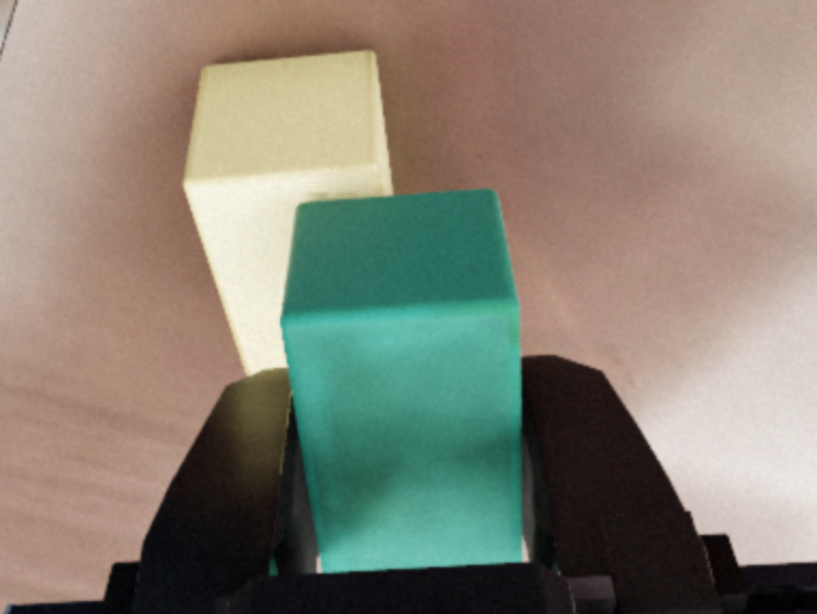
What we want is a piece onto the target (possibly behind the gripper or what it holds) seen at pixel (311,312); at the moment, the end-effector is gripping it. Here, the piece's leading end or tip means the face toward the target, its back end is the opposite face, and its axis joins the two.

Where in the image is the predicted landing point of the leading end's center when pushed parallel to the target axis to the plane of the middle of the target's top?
[407, 315]

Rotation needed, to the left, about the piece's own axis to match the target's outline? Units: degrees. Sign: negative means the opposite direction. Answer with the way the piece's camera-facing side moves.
1.2

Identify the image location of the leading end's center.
[409, 358]

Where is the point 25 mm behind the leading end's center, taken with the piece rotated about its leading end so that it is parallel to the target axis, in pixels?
[414, 499]

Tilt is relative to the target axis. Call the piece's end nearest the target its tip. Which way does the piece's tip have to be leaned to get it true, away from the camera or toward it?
Toward

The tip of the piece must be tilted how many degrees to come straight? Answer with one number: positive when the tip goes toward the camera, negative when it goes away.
+13.8°

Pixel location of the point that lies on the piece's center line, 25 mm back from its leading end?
[414, 472]

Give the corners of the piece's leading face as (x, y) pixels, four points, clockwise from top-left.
[293, 199], [497, 183], [505, 490], [338, 500]

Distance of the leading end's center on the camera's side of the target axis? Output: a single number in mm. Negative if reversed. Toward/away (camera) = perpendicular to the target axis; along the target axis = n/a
-1

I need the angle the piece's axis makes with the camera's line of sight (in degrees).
38.6 deg
